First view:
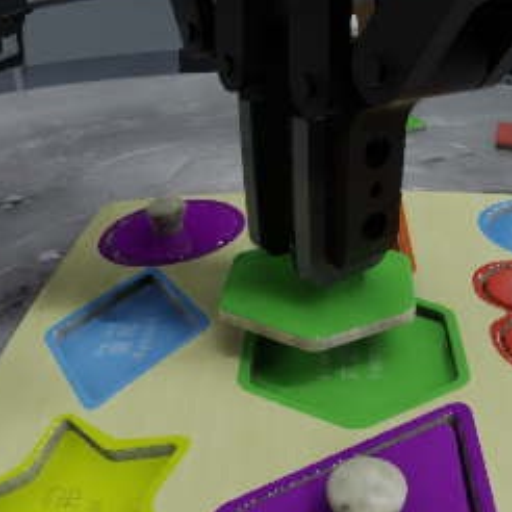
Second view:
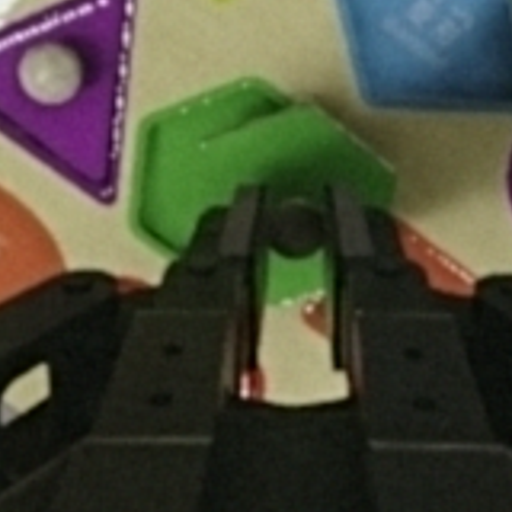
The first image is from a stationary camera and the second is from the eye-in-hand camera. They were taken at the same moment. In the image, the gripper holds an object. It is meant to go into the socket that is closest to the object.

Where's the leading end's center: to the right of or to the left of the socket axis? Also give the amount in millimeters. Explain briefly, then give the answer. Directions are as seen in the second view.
Leading end at (289, 205), socket at (238, 191)
Gap along the axis ≈ 8.8 mm
Pushed straight in, it lands at (290, 191)
Its miss has a component of 51.0 px to the right
Scale that way ≈ 4.15 px/mm
Offset = 51.0 / 4.15 = 12.3 mm
=> 12.3 mm right
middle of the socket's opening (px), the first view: (352, 343)
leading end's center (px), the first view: (319, 290)
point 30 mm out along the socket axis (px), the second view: (227, 247)
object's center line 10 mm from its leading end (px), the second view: (289, 225)
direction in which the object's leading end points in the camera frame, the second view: [0.04, -0.29, 0.96]
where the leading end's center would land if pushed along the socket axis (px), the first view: (320, 321)
